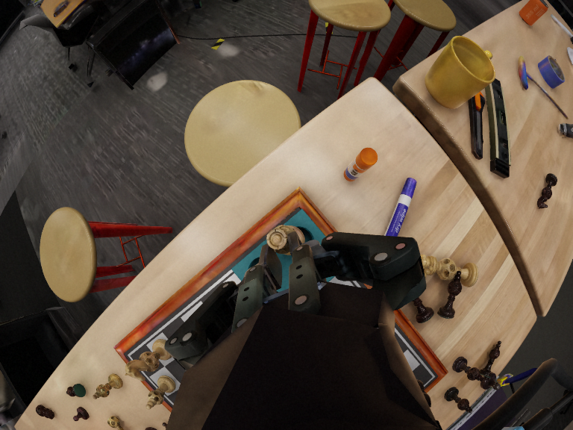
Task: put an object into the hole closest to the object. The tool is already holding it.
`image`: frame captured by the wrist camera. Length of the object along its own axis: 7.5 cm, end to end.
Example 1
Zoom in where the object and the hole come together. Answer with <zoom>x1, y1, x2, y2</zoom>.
<zoom>230, 180, 330, 280</zoom>
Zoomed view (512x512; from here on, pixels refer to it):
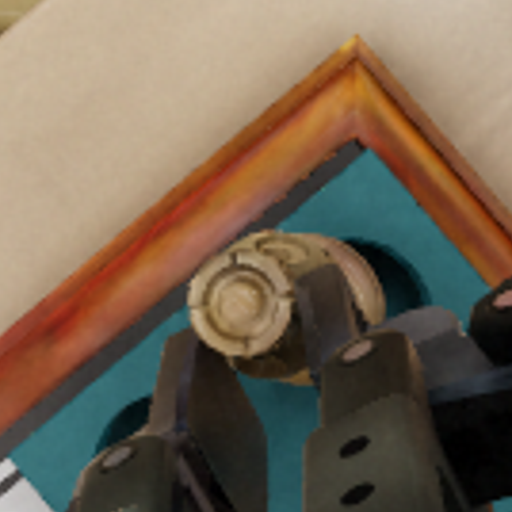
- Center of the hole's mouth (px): (354, 317)
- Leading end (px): (309, 309)
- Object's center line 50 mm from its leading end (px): (267, 302)
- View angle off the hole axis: 3°
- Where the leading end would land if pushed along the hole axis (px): (309, 309)
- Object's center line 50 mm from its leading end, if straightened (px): (315, 312)
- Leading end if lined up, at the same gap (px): (356, 317)
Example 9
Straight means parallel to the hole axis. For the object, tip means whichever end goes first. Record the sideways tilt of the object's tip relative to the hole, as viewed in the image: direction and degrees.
Right, 9°
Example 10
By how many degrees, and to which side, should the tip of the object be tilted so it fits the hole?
9° to the left
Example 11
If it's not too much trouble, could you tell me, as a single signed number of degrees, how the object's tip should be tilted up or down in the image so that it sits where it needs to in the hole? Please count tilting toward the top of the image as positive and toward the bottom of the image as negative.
+2°
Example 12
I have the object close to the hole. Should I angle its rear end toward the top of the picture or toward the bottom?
Bottom
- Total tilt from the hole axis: 9°
